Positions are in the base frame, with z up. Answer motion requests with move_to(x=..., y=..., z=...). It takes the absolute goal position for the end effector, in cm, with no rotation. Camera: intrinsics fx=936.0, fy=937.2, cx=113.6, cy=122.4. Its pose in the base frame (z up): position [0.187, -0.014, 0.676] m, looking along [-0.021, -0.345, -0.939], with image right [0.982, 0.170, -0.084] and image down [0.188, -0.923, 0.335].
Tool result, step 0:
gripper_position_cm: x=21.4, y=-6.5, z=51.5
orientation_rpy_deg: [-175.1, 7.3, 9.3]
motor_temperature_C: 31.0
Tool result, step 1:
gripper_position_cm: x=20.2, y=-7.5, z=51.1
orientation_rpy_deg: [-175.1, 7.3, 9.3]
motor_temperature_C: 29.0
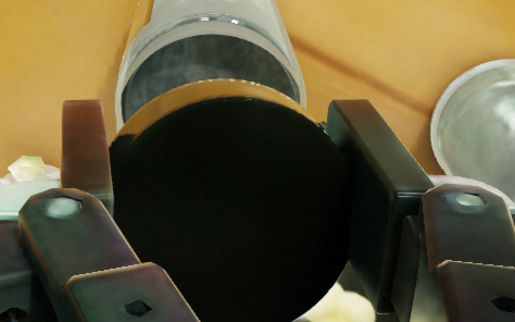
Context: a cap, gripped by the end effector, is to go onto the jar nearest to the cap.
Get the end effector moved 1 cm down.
move_to(x=20.2, y=-7.5, z=50.1)

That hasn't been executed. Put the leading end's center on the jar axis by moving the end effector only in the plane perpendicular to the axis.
move_to(x=20.0, y=-7.1, z=51.1)

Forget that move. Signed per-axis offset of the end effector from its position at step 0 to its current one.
x=-1.2, y=-1.0, z=-0.4
